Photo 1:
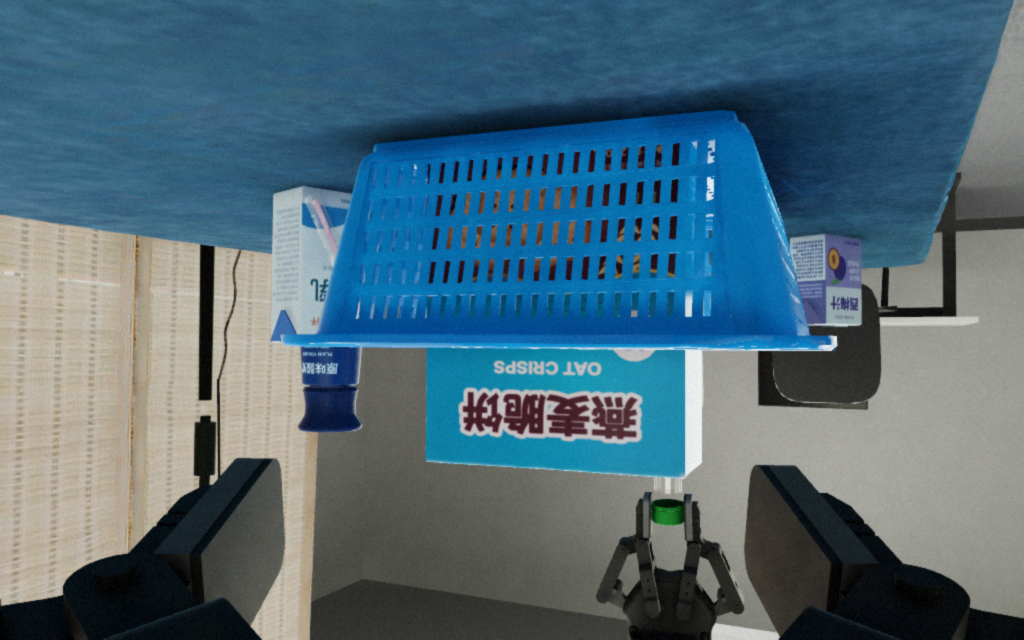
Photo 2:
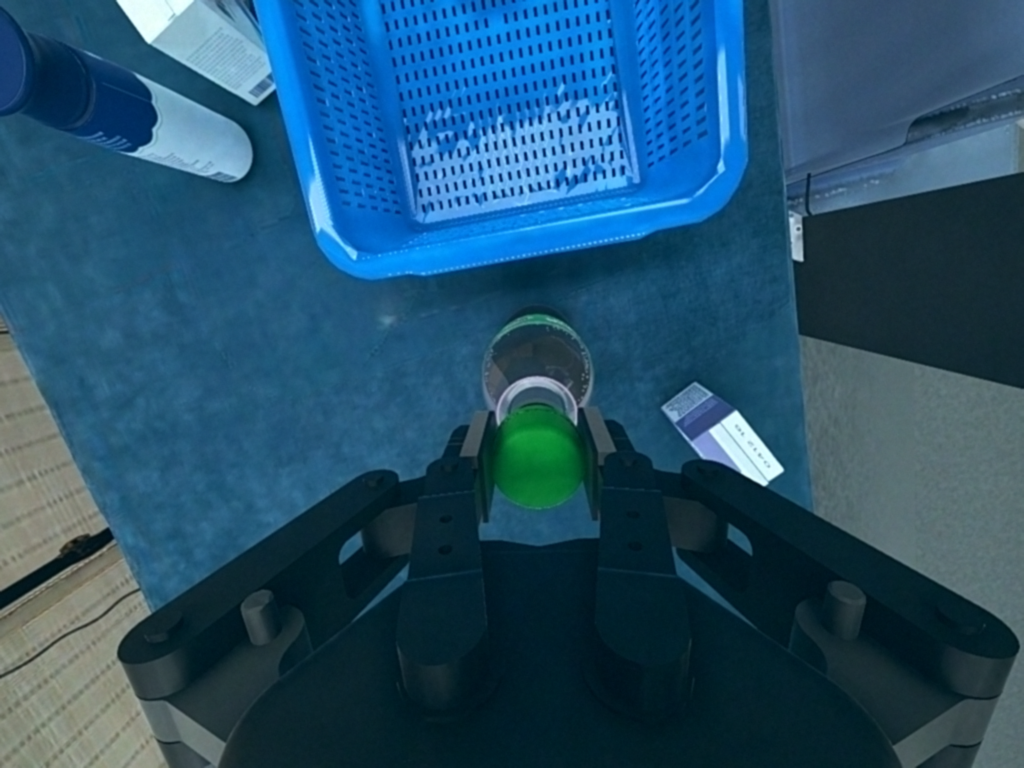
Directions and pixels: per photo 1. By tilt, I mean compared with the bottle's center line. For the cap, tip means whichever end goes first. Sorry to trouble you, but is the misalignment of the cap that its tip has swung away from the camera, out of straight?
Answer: No
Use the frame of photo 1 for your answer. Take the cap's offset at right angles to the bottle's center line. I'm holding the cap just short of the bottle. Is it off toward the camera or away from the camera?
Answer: It's off away from the camera.
